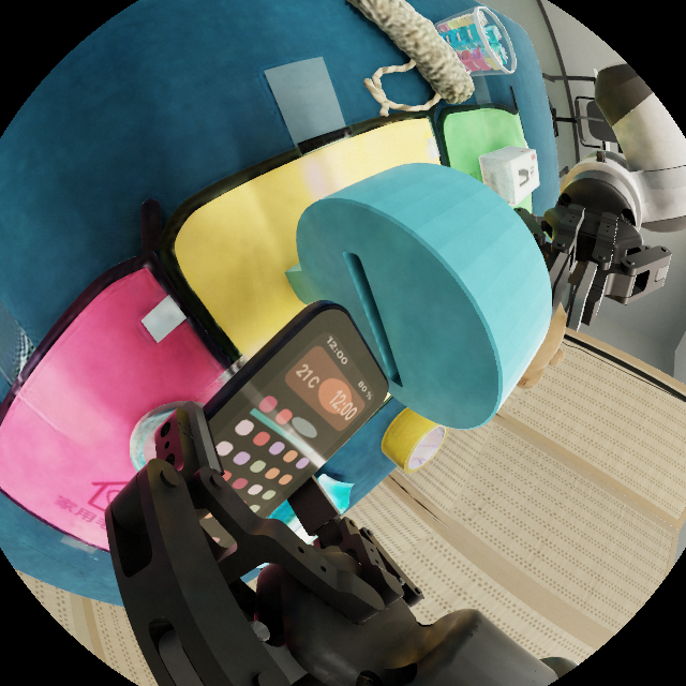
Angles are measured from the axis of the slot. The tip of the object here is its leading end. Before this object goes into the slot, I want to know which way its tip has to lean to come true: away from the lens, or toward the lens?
Away from the lens

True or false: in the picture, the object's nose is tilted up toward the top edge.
True

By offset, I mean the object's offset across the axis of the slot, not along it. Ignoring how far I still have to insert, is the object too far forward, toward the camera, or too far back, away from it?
It's too far back.

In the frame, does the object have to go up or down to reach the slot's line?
It has to go up in the frame.

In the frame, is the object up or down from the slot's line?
It's down from the line in the frame.

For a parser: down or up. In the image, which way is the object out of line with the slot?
down
